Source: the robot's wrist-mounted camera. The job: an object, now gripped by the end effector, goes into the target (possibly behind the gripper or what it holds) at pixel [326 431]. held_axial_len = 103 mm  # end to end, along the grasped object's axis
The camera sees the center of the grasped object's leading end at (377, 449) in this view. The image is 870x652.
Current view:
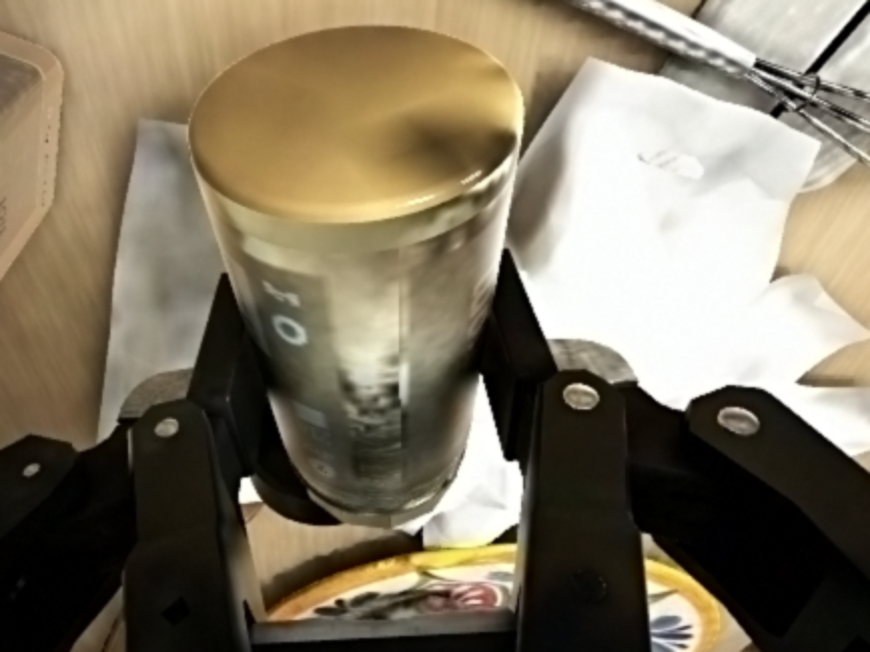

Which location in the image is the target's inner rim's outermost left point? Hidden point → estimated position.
(251, 432)
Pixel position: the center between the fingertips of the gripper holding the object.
(365, 291)
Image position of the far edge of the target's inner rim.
(328, 379)
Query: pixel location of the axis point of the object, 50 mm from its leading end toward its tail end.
(368, 336)
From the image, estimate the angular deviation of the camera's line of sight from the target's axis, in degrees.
42.4 degrees
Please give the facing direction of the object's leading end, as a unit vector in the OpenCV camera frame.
[0.08, 0.62, 0.78]
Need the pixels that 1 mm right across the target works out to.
3.2
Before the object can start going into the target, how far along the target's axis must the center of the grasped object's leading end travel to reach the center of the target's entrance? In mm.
11 mm
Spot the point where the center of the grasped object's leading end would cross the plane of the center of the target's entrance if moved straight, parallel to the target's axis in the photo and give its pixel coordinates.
(376, 474)
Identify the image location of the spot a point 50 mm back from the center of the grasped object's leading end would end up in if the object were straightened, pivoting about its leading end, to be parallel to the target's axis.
(381, 300)
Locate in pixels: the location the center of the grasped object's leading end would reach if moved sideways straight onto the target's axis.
(325, 406)
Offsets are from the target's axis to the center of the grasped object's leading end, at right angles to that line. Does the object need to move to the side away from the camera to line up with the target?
Yes
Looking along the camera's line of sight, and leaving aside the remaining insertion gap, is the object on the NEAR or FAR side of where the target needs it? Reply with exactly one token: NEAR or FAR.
NEAR
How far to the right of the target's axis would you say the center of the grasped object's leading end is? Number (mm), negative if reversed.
+15
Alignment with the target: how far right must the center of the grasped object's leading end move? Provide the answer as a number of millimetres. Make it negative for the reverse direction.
-15
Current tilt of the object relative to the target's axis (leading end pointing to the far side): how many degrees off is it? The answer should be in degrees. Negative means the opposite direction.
+12.8
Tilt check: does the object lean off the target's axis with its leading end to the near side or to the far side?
Far side
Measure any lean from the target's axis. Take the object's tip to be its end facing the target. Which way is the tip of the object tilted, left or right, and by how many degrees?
Right, 3.8 degrees
